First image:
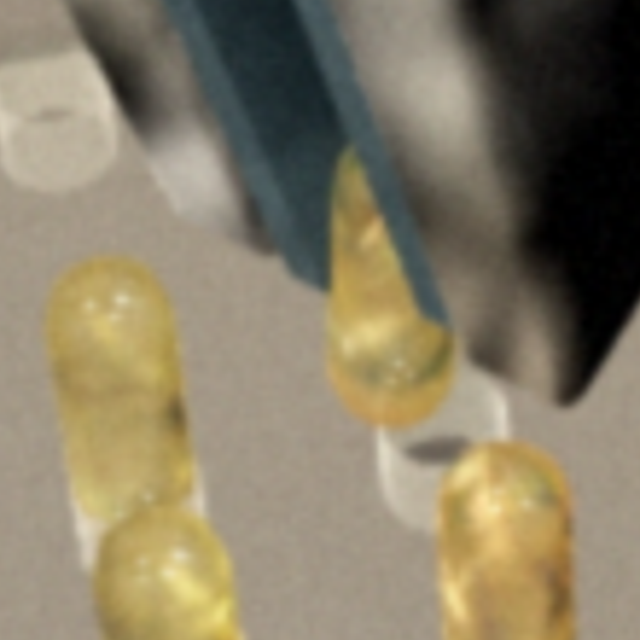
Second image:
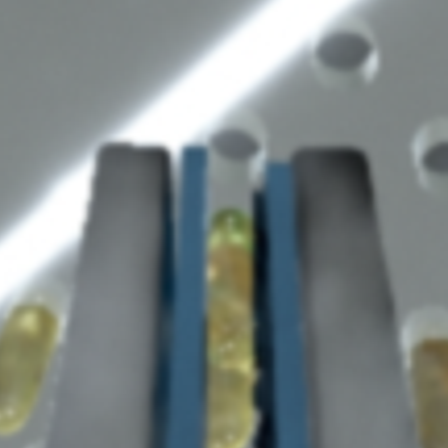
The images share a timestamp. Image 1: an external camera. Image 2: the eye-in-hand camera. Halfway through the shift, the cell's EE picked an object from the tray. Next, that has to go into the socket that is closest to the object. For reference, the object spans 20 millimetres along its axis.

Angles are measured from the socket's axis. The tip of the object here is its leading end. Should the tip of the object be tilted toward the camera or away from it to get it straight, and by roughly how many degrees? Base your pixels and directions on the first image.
Toward the camera, 3°
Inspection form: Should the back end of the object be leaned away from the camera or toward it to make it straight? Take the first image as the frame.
The back end should be leaned 3° away from the camera.
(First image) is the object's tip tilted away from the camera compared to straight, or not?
yes
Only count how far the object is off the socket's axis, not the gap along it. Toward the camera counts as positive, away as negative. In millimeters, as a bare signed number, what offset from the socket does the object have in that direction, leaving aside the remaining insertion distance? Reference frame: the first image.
3.6
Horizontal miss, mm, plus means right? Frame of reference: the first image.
-2.4 mm
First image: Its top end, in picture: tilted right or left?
right
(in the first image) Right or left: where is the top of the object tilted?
right
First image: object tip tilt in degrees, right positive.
-3
